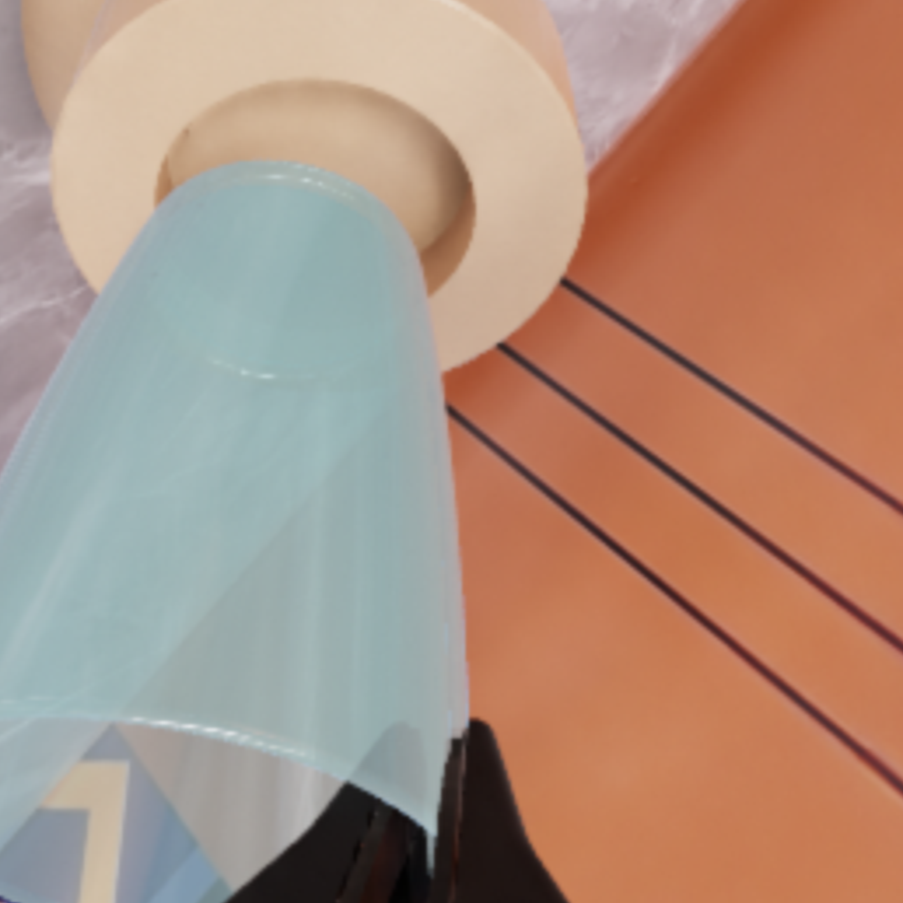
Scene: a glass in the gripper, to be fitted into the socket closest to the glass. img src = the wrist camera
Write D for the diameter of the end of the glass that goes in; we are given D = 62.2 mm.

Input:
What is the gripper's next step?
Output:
Tilt the glass's rear end 3° right, pivoting on its leading end. Shift the glass 5.4 mm right and 6.8 mm towards the camera. Then push it straight in.
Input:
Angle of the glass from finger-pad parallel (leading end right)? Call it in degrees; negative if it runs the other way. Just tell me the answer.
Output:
1
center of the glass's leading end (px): [281, 270]
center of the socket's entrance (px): [313, 217]
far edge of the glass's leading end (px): [272, 364]
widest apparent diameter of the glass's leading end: 280 px
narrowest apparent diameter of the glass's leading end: 206 px
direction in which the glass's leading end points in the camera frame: [0.14, -0.72, 0.68]
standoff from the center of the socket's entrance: 9.4 mm
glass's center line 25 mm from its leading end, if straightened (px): [270, 360]
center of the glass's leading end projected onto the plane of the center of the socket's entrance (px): [284, 240]
